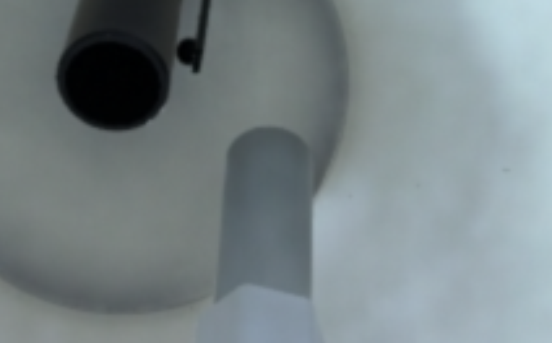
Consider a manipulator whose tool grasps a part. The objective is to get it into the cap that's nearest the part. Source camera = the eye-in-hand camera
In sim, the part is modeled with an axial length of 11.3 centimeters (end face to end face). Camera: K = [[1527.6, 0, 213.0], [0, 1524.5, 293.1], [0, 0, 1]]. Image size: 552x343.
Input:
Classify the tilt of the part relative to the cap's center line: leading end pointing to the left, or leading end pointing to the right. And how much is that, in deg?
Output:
1° left
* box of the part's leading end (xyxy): [225, 126, 312, 198]
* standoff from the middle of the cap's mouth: 11.8 mm
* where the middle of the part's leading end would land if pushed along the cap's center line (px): [272, 103]
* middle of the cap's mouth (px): [112, 84]
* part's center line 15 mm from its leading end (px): [264, 252]
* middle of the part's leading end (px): [269, 163]
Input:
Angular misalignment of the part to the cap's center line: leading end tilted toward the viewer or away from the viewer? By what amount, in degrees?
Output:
1° toward
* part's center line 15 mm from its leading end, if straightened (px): [263, 250]
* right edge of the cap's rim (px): [160, 91]
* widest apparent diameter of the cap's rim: 96 px
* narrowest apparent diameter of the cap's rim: 82 px
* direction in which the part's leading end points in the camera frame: [0.05, -0.63, 0.77]
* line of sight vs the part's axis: 34°
